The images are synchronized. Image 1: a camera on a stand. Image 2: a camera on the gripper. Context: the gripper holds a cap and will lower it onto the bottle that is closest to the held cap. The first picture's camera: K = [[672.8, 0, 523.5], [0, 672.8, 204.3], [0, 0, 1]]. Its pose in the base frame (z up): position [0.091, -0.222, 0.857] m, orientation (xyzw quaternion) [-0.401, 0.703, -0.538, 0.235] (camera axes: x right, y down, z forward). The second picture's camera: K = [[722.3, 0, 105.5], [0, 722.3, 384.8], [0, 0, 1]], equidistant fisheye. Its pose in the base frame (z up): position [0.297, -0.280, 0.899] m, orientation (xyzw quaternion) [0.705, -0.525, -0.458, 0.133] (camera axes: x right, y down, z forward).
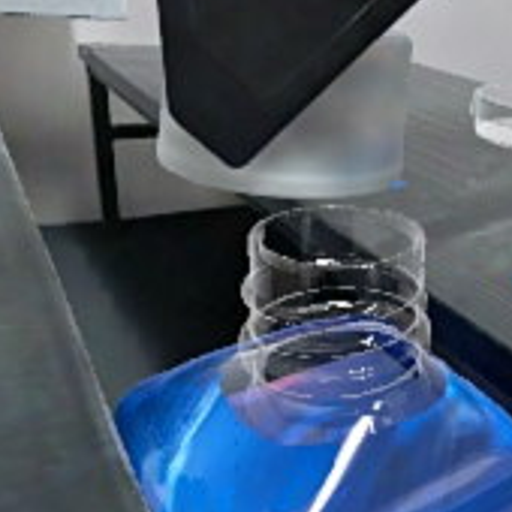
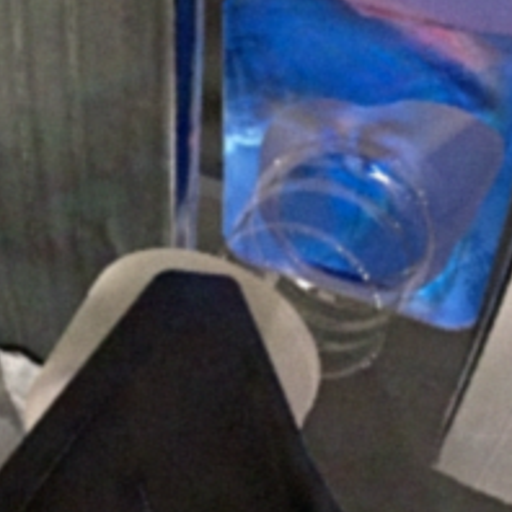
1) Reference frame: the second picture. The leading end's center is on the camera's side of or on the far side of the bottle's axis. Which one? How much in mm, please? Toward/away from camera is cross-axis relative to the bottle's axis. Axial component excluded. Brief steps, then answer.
The second picture: leading end at [201, 347], bottle at [294, 308]
The first picture: leading end at [286, 163], bottle at [339, 231]
Let g be the gap along the axis, d the offset away from the second picture's camera, and s the offset to the right in the second picture
s ≈ -10.0 mm
In the second picture it looks 13.0 mm out along the axis: 0.69 g + 0.72 d + 0.04 s = 13.0
In the first picture it looks 12.2 mm out along the axis: 0.93 g - 0.36 d + 0.05 s = 12.2
Solving: g = 15.2 mm, d = 4.0 mm
Answer: far side, 4.0 mm
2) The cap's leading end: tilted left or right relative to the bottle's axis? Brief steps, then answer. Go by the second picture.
Leading end at [201, 347]
10 mm back along its center line: [178, 390]
If it were straight, that would be at [173, 387]
The difference has a component of 5.2 px right
At about 6.38 px/mm, that's 5.2 / 6.38 = 0.8 mm
Its back end leans asin(0.8 / 10) = 5° that way, so its leading end points left
Answer: left
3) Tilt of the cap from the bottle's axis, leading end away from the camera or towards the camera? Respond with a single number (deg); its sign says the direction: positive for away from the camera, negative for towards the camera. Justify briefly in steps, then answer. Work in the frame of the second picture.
If it were straight, the cap would be seen about 50° from end-on
It's seen about 50° from end-on
Its back end leans 50 - 50 = 0°
Answer: 0
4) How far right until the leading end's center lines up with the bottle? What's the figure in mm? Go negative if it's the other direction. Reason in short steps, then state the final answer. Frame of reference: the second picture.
Leading end at [201, 347], bottle at [294, 308]
Gap along the axis ≈ 15.2 mm
Pushed straight on, it lands at [237, 292]
Its miss has a component of 57.0 px left
Scale that way ≈ 5.69 px/mm
Offset = 57.0 / 5.69 = 10.0 mm
Answer: 10.0
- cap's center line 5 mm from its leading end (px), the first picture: [288, 136]
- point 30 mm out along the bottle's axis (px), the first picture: [341, 78]
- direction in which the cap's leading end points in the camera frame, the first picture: [-0.18, 0.94, 0.28]
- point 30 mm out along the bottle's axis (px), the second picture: [224, 431]
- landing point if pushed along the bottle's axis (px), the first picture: [286, 242]
